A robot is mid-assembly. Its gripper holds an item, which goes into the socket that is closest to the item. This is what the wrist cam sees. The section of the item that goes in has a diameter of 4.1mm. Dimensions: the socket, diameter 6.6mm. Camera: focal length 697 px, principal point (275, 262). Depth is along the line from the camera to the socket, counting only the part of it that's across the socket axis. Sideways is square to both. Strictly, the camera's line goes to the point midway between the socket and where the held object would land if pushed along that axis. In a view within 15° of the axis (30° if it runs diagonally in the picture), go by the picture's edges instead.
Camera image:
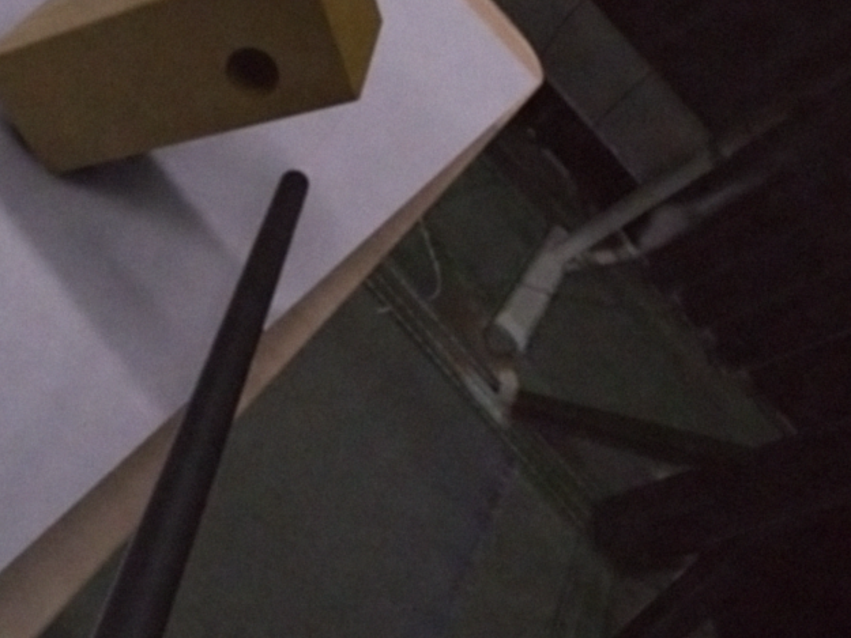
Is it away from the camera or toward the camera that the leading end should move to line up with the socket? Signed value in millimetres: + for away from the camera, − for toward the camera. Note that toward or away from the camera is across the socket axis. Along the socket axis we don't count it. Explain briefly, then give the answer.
Leading end at (296, 178), socket at (252, 73)
Gap along the axis ≈ 1.6 mm
Pushed straight in, it lands at (298, 171)
Its miss has a component of 69.4 px away from the camera
Scale that way ≈ 6.73 px/mm
Offset = 69.4 / 6.73 = 10.3 mm
=> -10.3
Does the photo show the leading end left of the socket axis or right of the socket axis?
Right
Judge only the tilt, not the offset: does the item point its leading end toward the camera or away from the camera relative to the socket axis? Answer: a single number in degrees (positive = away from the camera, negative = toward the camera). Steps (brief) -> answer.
If it were straight, the item would be seen about 38° from end-on
It's seen about 37° from end-on
Its rear end leans 38 - 37 = 1° toward the camera, so its leading end points away from the camera
=> 1
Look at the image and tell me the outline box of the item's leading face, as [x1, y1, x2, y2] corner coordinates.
[281, 166, 311, 191]
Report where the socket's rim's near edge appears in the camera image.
(261, 49)
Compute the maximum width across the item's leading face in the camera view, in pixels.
30
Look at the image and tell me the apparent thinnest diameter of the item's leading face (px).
24
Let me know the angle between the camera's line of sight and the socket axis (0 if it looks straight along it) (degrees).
32
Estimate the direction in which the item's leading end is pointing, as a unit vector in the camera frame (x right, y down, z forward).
[0.23, -0.65, 0.72]
